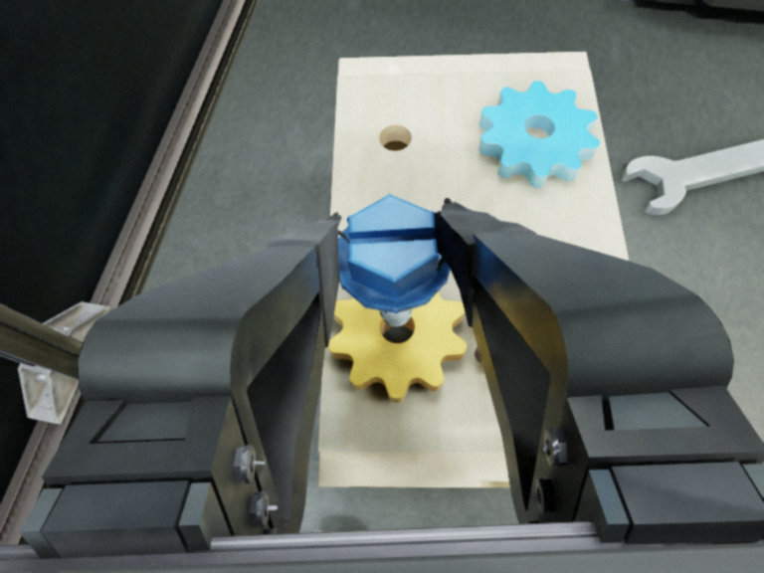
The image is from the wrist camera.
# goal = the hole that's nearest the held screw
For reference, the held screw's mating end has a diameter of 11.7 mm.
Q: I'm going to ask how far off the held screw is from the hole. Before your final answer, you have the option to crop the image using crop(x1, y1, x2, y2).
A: crop(320, 240, 450, 370)
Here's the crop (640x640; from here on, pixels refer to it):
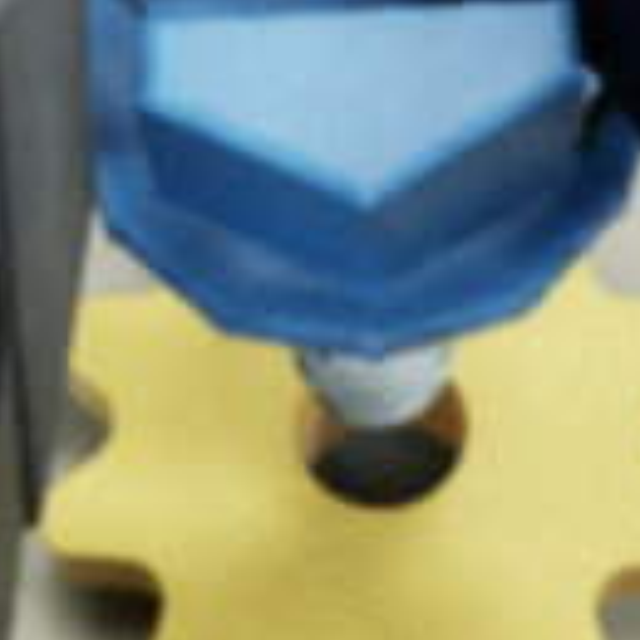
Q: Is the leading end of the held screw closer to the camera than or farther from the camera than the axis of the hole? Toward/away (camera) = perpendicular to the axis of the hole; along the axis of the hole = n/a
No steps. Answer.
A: Farther
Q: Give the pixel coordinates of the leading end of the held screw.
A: [378, 363]
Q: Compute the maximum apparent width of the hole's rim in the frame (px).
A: 173 px
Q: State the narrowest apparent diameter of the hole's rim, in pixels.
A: 162 px
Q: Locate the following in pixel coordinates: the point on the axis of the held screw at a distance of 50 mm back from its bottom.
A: [365, 53]
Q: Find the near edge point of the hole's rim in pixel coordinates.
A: [383, 508]
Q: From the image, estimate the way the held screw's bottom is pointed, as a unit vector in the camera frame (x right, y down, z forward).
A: [0.04, 0.40, 0.92]
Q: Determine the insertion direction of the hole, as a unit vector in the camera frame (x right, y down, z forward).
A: [0.04, 0.39, 0.92]
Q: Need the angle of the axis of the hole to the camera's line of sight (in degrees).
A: 18°
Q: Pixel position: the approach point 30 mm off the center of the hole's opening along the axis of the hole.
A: [375, 283]
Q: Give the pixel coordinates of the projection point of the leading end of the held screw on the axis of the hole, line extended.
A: [379, 385]
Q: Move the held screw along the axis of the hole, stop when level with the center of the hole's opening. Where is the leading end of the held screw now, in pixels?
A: [380, 404]
